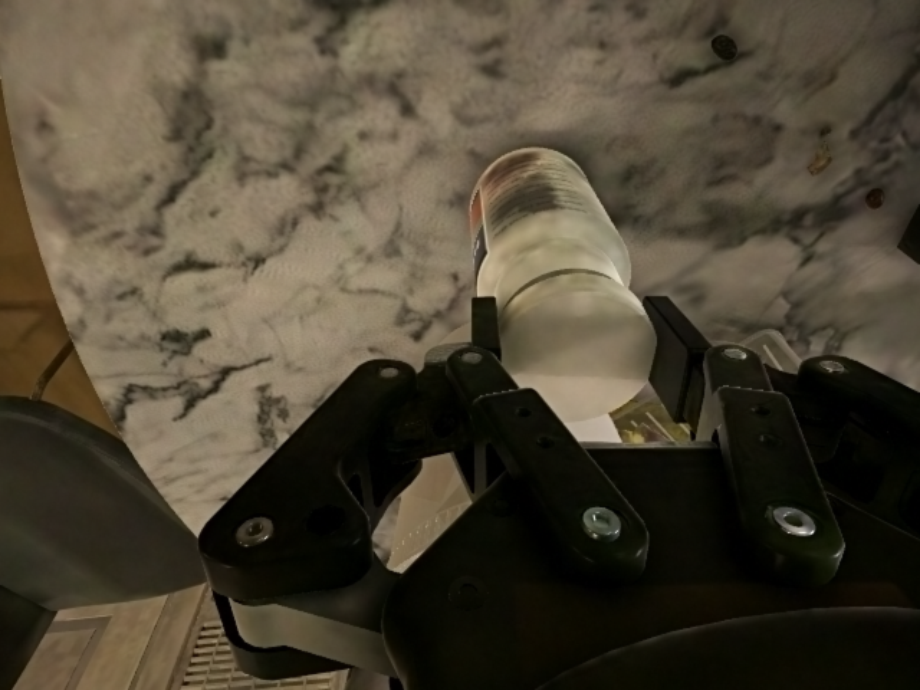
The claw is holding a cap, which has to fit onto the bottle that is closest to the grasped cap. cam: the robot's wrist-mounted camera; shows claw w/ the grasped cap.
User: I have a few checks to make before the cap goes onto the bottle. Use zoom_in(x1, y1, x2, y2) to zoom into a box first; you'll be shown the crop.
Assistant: zoom_in(460, 220, 690, 450)
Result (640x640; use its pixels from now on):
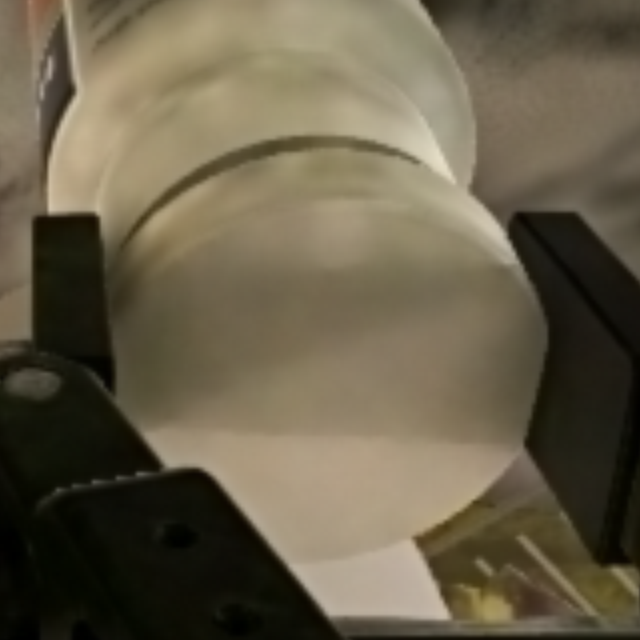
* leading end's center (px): (302, 340)
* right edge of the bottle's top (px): (484, 247)
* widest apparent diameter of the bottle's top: 385 px
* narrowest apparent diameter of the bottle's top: 298 px
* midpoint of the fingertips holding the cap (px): (293, 287)
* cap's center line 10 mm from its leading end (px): (319, 396)
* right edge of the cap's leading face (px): (522, 279)
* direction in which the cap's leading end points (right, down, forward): [-0.01, -0.58, 0.82]
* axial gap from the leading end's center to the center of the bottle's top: 3 mm
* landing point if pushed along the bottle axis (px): (297, 322)
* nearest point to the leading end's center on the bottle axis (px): (298, 318)

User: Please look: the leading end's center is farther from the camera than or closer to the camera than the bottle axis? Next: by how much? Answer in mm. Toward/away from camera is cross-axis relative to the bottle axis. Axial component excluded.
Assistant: farther, 3 mm

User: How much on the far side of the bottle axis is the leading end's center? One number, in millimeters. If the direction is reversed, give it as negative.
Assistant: 3

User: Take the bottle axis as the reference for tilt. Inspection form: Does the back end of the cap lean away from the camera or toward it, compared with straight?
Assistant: The back end leans 1.6° toward the camera.

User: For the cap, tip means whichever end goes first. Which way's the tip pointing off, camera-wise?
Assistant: Away from the camera.
